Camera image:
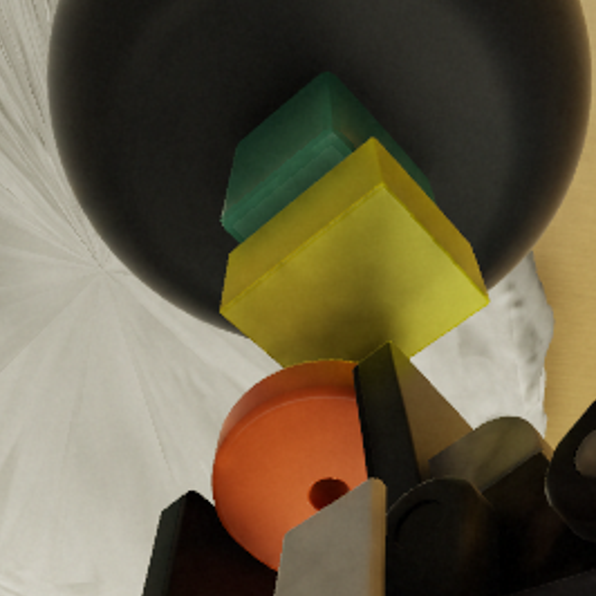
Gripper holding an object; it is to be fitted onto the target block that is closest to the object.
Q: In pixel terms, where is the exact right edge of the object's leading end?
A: (439, 450)
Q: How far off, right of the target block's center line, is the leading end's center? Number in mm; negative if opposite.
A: -5.5
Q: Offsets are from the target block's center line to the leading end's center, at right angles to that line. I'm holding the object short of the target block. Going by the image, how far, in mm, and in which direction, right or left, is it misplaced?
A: 5.5 mm, left
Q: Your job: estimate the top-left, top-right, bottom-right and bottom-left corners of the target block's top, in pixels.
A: (216, 312), (383, 180), (493, 304), (332, 413)
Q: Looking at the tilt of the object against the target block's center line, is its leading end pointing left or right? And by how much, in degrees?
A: 0°
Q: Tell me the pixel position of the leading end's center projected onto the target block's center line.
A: (361, 372)
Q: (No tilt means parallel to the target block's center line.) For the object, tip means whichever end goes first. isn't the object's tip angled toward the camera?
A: no
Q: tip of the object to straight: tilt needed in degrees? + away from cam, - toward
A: -10°
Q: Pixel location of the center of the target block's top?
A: (355, 308)
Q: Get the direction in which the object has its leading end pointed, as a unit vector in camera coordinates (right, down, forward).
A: [0.03, -0.44, 0.90]
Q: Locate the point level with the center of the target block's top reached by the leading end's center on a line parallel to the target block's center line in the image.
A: (327, 389)
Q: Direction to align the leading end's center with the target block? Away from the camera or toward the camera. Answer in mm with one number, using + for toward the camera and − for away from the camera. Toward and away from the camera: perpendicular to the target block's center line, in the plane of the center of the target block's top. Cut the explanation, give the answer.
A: 16.8
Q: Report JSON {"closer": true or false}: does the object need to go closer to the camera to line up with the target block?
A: {"closer": true}
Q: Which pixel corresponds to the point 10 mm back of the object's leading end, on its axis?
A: (329, 492)
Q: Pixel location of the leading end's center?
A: (328, 456)
